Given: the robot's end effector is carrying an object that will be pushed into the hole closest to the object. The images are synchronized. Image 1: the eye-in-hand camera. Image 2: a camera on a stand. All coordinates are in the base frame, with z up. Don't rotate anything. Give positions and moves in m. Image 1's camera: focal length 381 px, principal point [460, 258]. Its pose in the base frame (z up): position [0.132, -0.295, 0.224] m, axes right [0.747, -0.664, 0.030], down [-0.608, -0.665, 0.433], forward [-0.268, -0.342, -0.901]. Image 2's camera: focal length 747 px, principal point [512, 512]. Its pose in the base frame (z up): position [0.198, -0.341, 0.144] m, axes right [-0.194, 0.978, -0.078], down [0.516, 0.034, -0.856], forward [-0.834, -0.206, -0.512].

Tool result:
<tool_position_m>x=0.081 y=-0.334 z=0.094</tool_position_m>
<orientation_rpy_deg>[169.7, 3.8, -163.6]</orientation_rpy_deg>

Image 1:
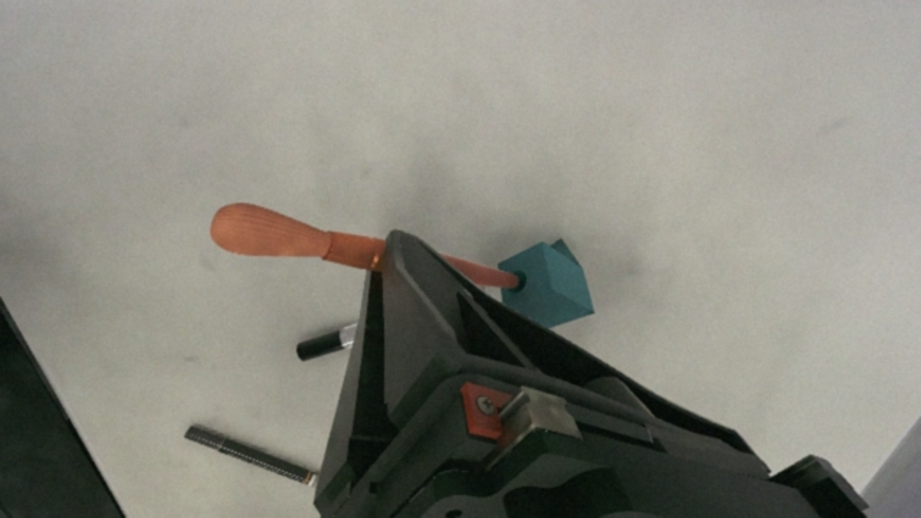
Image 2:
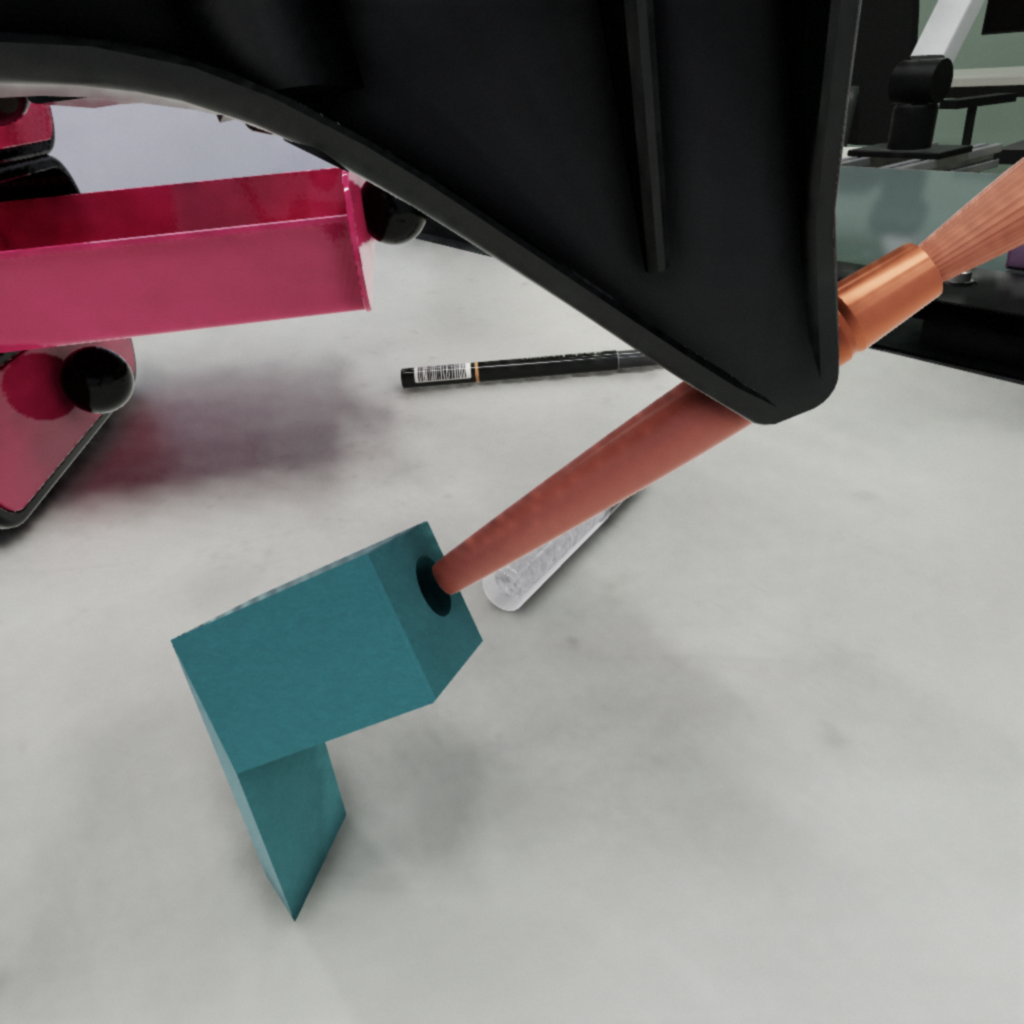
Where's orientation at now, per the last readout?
[169.7, 3.8, -163.6]
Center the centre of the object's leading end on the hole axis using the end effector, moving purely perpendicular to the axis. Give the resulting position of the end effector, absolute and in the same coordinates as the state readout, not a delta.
x=0.081 y=-0.334 z=0.094
